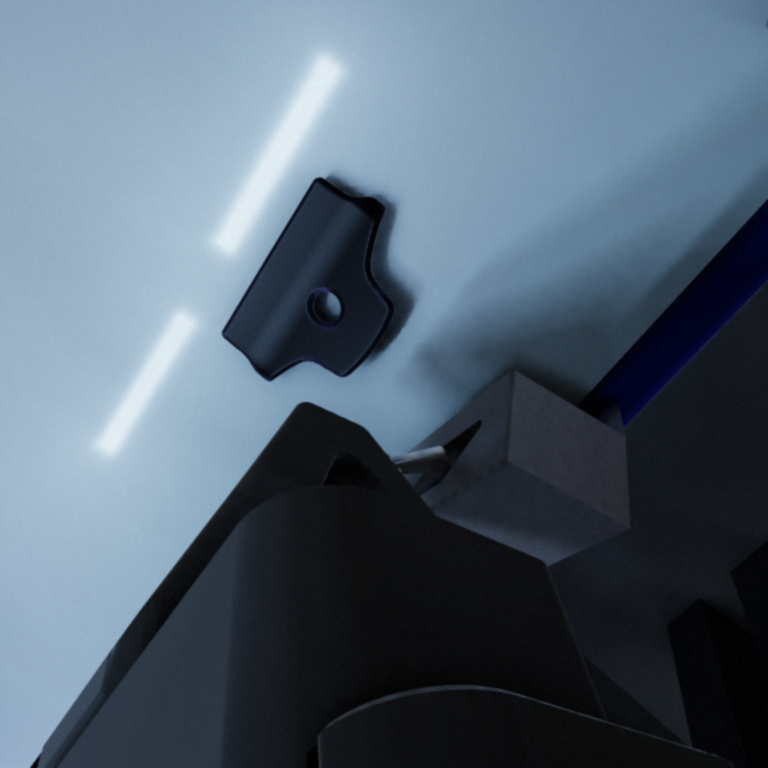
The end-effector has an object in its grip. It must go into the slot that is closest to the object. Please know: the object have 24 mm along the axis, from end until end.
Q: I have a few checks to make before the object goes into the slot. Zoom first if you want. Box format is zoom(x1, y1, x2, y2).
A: zoom(300, 350, 560, 610)
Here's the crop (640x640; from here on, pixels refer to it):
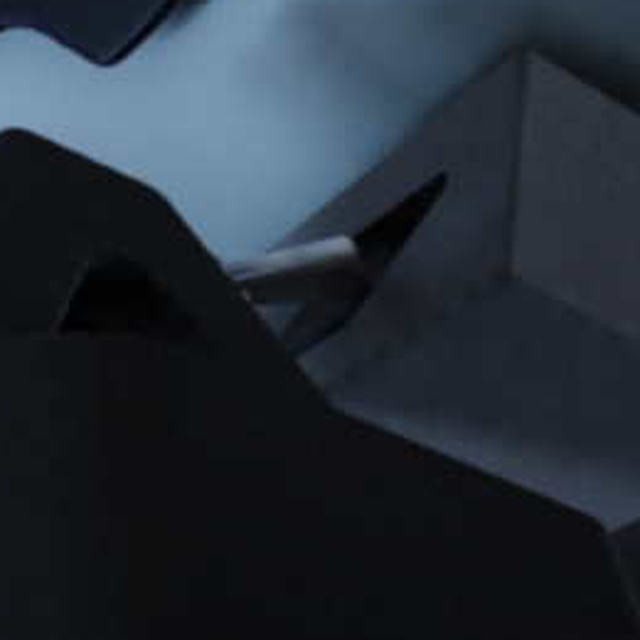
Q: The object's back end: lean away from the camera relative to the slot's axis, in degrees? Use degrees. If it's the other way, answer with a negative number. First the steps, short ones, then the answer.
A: If it were straight, the object would be seen about 66° from end-on
It's seen about 68° from end-on
Its back end leans 68 - 66 = 2° farther from the camera, so its leading end points closer to the camera
=> 2
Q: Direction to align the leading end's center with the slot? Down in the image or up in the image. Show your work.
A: Leading end at (295, 362), slot at (347, 281)
Gap along the axis ≈ 0.7 mm
Pushed straight in, it lands at (302, 366)
Its miss has a component of 95.5 px down in the image
Scale that way ≈ 12.96 px/mm
Offset = 95.5 / 12.96 = 7.4 mm
=> Up
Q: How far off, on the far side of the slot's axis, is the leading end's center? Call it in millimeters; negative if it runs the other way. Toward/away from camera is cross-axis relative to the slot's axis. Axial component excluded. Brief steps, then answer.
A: Leading end at (295, 362), slot at (347, 281)
Gap along the axis ≈ 0.7 mm
Pushed straight in, it lands at (302, 366)
Its miss has a component of 1.8 px farther from the camera
Scale that way ≈ 5.28 px/mm
Offset = 1.8 / 5.28 = 0.3 mm
=> 0.3
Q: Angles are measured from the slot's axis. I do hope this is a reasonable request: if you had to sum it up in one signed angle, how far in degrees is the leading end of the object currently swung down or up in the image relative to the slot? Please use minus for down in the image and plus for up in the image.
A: -2°
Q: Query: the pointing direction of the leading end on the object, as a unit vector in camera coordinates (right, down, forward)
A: [0.83, 0.49, 0.26]
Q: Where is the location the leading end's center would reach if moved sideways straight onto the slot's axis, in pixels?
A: (339, 278)
